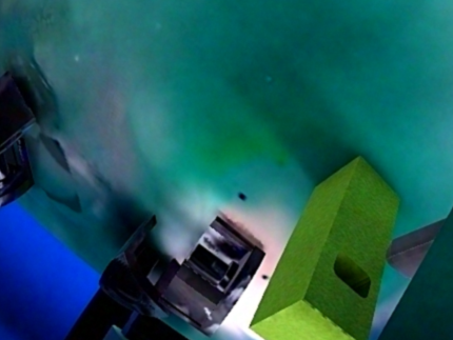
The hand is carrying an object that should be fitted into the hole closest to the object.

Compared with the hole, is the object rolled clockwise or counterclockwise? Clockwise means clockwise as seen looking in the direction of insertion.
Counterclockwise

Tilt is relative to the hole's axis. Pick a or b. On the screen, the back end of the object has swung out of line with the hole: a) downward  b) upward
a

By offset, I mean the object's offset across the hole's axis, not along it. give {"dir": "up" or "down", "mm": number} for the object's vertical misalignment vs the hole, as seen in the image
{"dir": "down", "mm": 3.6}

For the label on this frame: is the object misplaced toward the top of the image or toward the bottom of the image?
Bottom
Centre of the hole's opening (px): [352, 274]
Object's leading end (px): [397, 262]
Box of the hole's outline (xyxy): [331, 248, 372, 301]
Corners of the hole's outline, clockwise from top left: [339, 248], [372, 278], [366, 301], [331, 271]
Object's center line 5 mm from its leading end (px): [408, 258]
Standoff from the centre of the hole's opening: 22.0 mm
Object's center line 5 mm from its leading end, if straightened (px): [408, 257]
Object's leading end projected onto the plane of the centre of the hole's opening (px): [356, 283]
